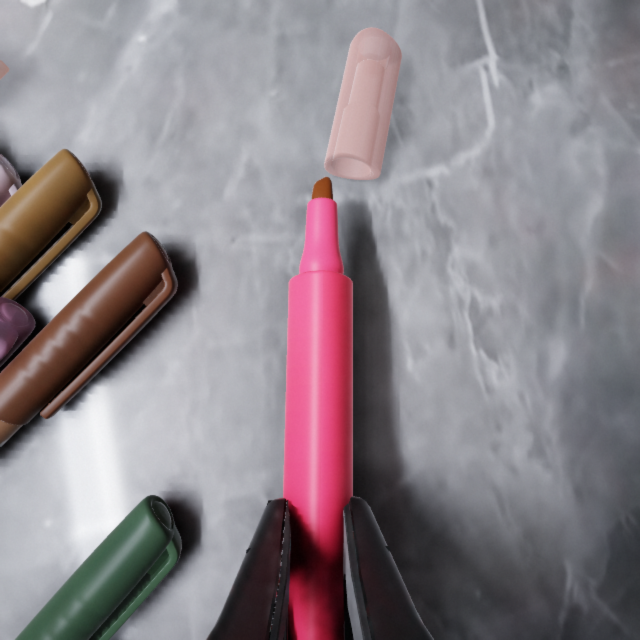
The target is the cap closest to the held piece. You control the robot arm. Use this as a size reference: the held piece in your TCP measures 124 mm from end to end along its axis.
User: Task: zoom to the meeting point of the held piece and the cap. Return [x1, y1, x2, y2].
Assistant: [220, 70, 450, 300]
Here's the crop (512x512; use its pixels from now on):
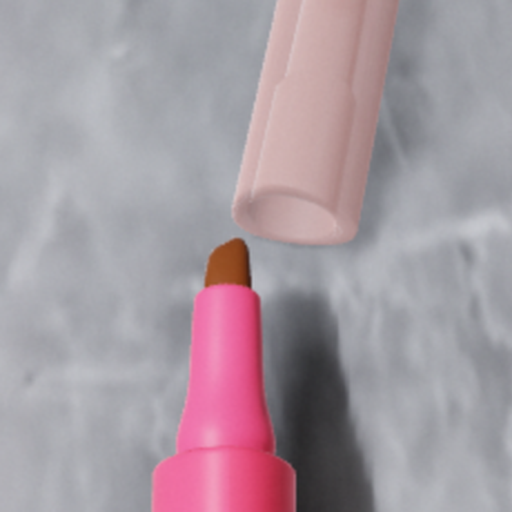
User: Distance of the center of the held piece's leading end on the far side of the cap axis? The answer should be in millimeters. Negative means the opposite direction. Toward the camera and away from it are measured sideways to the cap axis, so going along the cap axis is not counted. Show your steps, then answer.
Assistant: Leading end at (232, 237), cap at (291, 219)
Gap along the axis ≈ 7.6 mm
Pushed straight in, it lands at (245, 172)
Its miss has a component of 35.5 px to the near side
Scale that way ≈ 3.9 px/mm
Offset = 35.5 / 3.9 = 9.1 mm
Answer: -9.1
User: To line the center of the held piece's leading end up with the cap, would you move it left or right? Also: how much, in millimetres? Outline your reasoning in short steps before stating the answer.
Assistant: Leading end at (232, 237), cap at (291, 219)
Gap along the axis ≈ 7.6 mm
Pushed straight in, it lands at (245, 172)
Its miss has a component of 53.8 px left
Scale that way ≈ 8.58 px/mm
Offset = 53.8 / 8.58 = 6.3 mm
Answer: 6.3 mm right
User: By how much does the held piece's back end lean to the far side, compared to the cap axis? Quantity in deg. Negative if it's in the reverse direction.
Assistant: -5
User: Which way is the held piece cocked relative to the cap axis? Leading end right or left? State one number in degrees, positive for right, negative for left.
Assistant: -10
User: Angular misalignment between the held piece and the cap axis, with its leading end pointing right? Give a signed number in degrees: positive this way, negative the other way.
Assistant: -10
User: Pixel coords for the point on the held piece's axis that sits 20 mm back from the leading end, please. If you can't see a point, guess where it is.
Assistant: (230, 409)
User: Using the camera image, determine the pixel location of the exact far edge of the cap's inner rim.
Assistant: (286, 237)
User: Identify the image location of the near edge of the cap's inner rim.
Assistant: (296, 199)
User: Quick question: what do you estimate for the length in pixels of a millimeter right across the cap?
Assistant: 8.2
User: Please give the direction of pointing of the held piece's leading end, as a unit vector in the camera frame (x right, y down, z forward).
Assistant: [0.01, -0.98, 0.18]
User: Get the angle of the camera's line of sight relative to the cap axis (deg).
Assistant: 66
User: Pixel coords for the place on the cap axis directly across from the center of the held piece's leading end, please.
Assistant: (279, 278)
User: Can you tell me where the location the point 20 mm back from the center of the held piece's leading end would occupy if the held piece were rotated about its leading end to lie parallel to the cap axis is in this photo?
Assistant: (196, 410)
